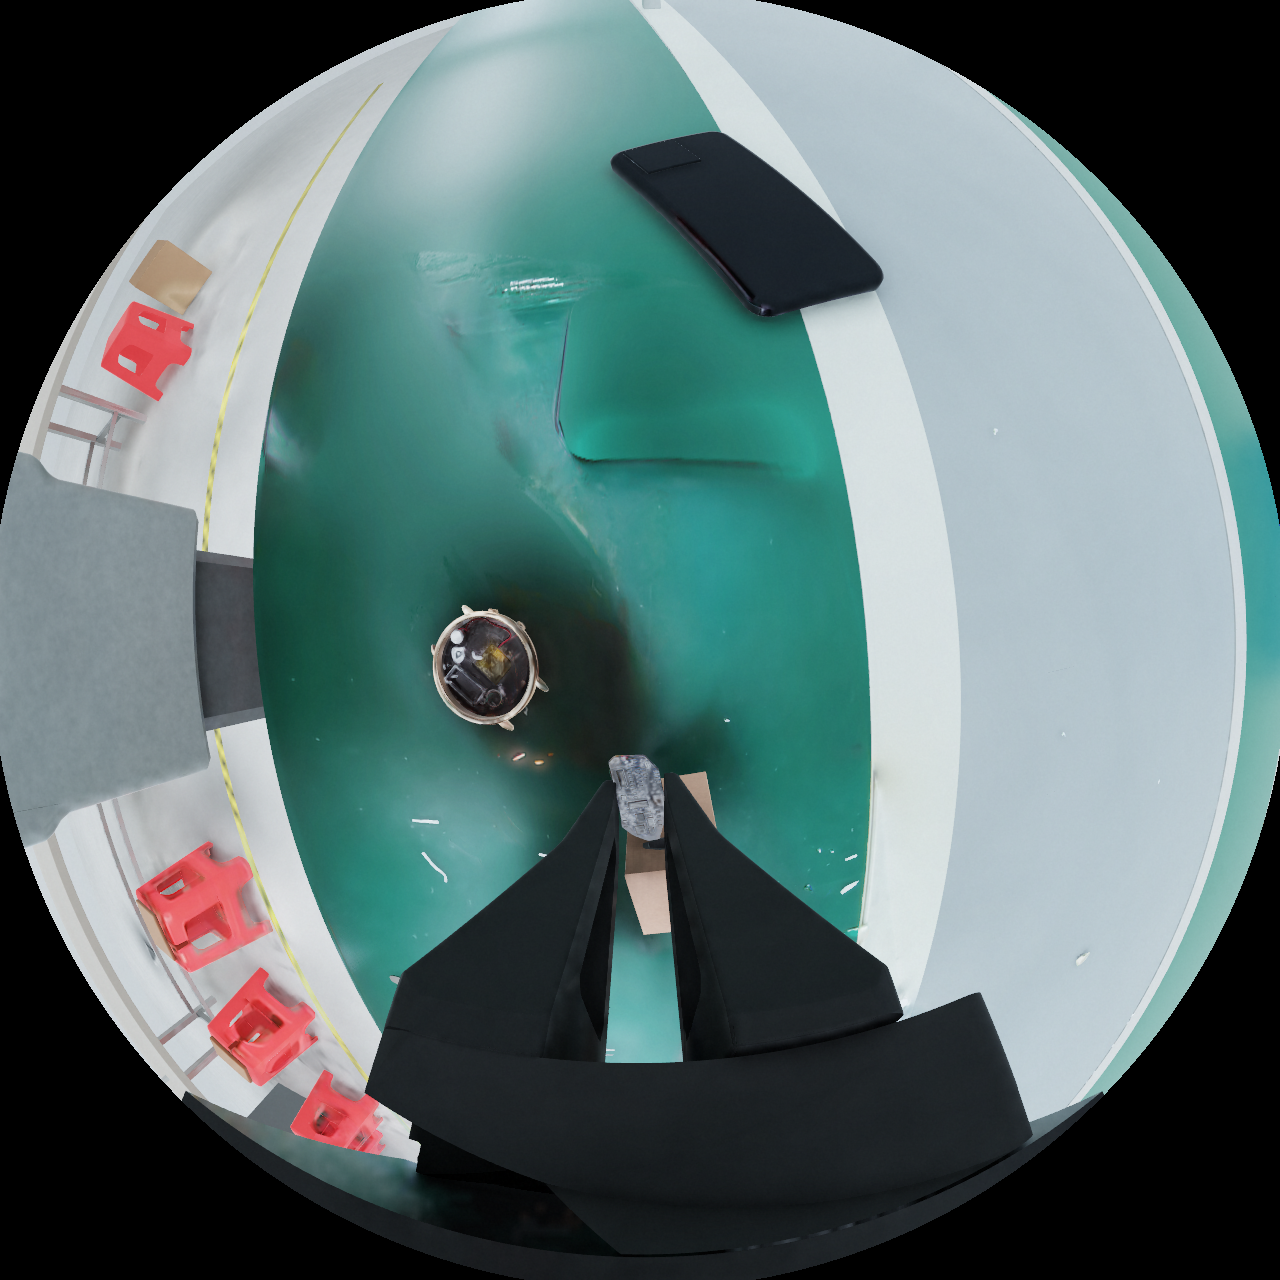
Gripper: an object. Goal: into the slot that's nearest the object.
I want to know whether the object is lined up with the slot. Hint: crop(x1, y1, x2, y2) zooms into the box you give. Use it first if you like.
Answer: crop(550, 700, 740, 890)
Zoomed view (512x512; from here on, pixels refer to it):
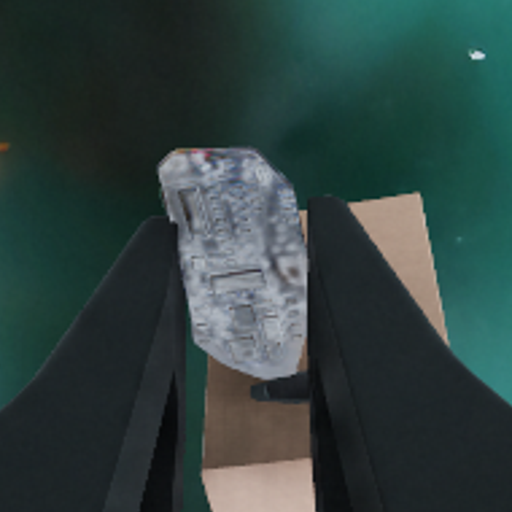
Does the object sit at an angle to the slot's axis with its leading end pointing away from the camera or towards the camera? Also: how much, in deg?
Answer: 0 deg
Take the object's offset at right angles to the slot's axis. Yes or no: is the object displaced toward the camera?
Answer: Yes
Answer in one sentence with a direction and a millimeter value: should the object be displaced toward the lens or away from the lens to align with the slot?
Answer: It should be displaced 1.9 mm away from the lens.
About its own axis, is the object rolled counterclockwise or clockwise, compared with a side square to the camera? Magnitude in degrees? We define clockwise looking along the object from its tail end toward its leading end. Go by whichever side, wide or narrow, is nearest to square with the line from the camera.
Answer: 10 deg clockwise
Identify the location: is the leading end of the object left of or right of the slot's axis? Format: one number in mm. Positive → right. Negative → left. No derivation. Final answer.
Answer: -6.0
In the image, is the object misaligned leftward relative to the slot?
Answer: Yes
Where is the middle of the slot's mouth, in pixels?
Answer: (335, 382)
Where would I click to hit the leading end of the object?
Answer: (273, 376)
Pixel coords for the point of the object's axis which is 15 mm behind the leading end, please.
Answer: (242, 262)
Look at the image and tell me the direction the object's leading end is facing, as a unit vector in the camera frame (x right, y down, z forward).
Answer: [0.20, 0.93, 0.30]
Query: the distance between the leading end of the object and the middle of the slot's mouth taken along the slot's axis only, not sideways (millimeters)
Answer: 4.5
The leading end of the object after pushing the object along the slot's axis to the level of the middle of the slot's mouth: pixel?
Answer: (280, 406)
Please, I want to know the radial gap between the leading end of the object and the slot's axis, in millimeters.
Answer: 6.3
